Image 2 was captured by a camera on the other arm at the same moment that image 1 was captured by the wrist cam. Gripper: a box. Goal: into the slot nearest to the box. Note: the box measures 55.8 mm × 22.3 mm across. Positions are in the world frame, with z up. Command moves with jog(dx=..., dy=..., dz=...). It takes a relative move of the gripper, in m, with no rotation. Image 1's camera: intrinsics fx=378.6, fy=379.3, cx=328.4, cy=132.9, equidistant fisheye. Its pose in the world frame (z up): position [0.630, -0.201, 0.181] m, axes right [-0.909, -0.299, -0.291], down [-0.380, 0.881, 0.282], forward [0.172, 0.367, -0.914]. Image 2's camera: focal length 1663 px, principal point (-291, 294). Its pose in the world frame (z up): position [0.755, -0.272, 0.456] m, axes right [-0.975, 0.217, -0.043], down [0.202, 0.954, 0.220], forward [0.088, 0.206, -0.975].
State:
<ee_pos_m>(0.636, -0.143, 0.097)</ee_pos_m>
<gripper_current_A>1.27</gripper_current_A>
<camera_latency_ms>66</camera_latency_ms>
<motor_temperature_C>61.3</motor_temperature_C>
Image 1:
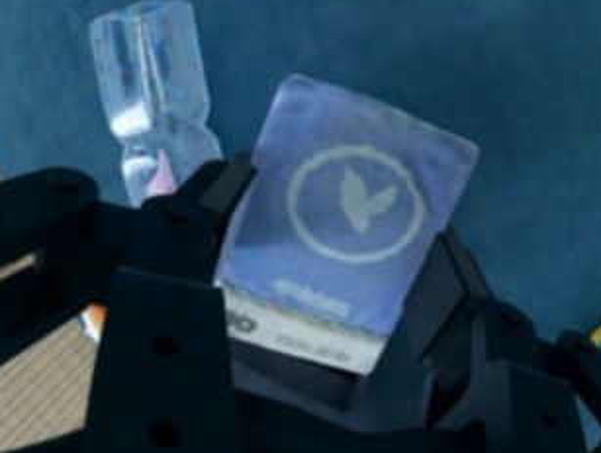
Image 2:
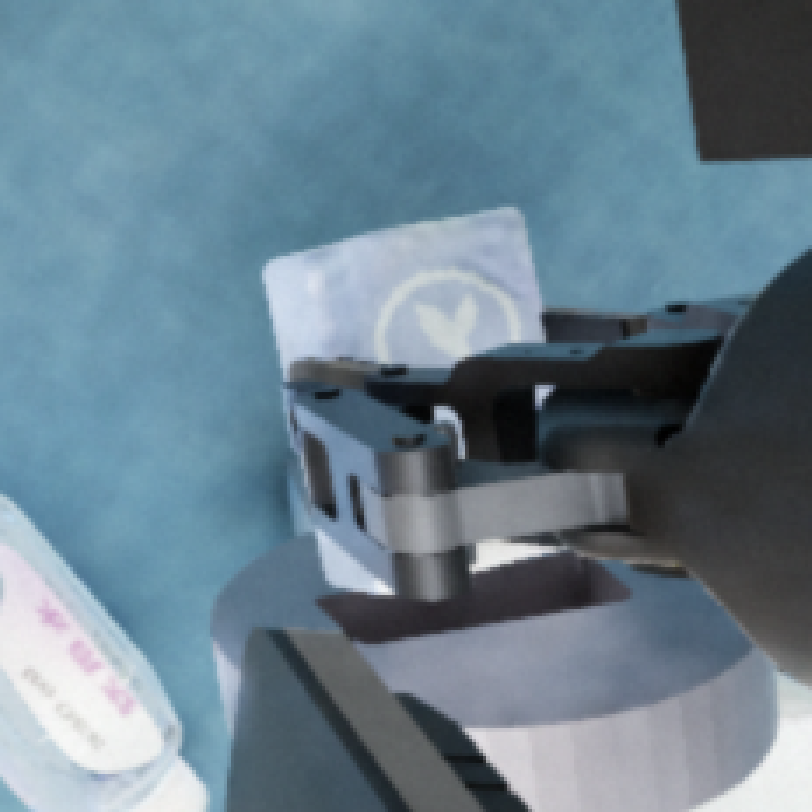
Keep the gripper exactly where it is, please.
jog(dx=0.000, dy=0.000, dz=0.000)

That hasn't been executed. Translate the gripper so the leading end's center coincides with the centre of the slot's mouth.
jog(dx=0.000, dy=0.007, dz=0.000)
